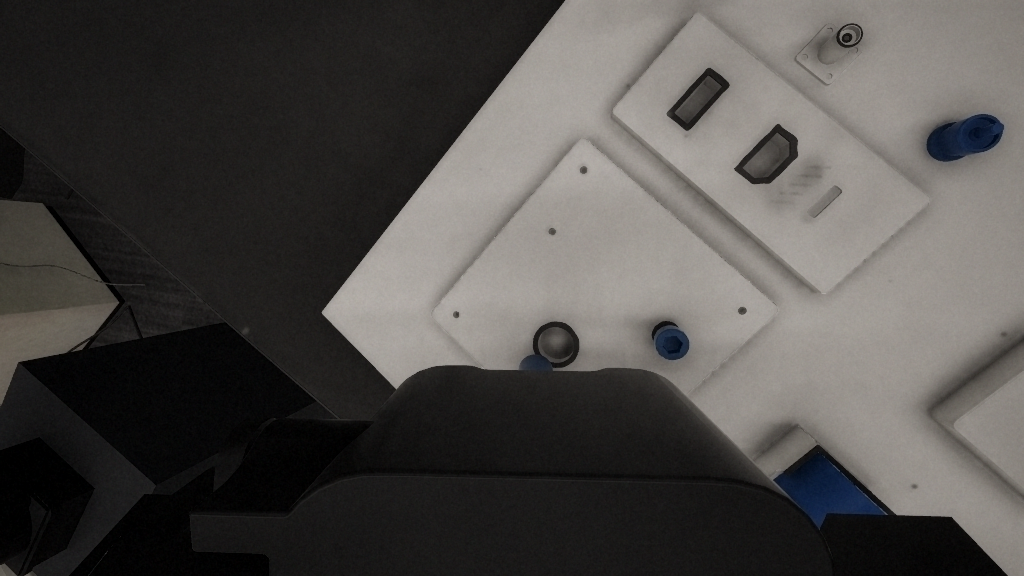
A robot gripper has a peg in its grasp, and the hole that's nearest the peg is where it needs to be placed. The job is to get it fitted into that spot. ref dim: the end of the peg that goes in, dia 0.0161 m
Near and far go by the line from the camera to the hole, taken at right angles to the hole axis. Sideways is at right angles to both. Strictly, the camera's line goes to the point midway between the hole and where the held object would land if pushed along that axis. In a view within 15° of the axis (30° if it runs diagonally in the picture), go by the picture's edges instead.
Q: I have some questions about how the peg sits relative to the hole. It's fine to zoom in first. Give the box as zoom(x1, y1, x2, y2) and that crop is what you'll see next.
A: zoom(470, 270, 610, 410)
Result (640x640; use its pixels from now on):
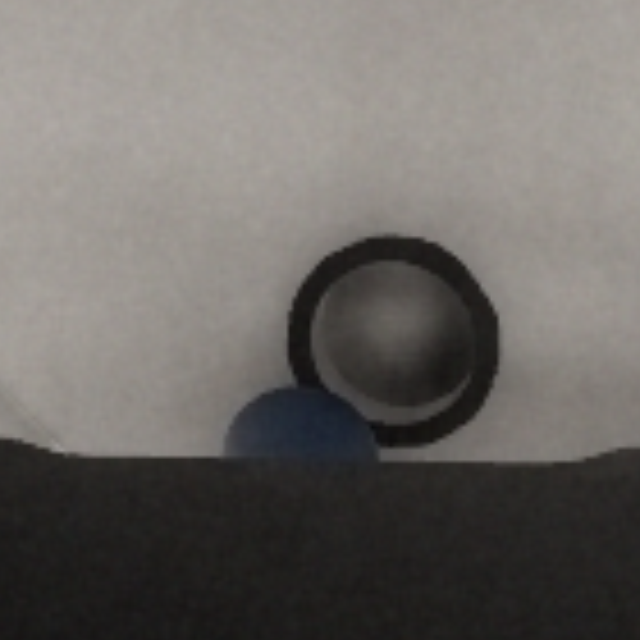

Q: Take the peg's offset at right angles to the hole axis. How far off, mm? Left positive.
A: 2.2 mm

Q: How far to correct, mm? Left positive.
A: -2.2 mm

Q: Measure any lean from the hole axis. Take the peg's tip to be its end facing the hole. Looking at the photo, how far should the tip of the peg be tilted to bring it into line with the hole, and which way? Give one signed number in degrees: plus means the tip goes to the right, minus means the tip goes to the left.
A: 10.4°

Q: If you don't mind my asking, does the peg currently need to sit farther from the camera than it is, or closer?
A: closer

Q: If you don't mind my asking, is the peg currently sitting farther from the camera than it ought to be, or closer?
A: farther

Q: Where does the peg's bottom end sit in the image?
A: (300, 459)

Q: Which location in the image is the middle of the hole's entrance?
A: (392, 344)

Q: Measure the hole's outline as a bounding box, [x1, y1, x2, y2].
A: [309, 261, 476, 426]

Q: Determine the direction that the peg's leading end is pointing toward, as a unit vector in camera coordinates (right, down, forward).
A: [0.06, -0.18, 0.98]

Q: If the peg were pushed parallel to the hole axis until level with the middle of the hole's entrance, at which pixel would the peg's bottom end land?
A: (305, 449)
